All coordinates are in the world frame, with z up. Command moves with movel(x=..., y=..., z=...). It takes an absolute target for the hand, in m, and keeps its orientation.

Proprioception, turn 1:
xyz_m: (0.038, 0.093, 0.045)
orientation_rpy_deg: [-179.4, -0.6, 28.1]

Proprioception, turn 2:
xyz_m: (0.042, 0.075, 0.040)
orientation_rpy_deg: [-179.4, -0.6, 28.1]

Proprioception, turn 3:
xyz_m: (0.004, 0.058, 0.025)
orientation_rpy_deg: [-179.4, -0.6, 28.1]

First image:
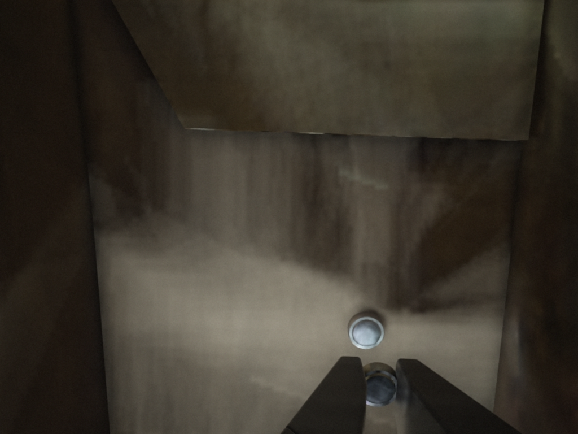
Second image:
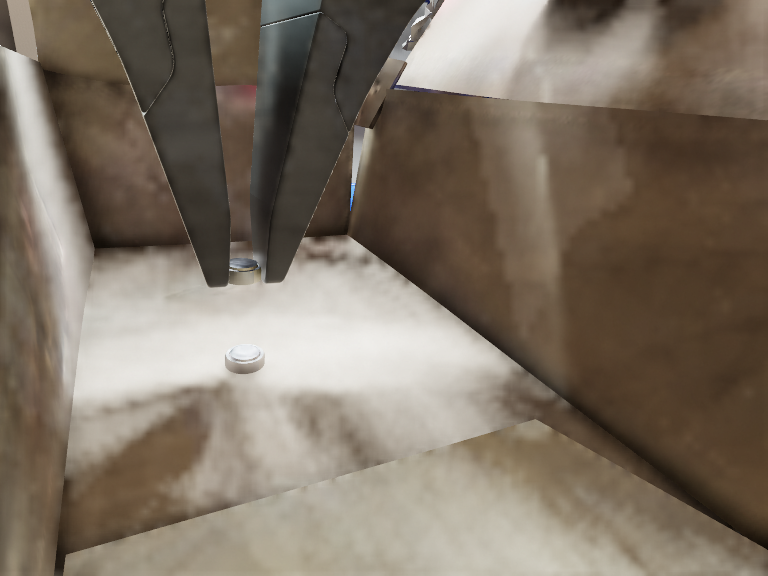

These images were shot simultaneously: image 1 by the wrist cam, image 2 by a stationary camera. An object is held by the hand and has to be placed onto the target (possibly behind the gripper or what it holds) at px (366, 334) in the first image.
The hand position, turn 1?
(0.038, 0.093, 0.045)
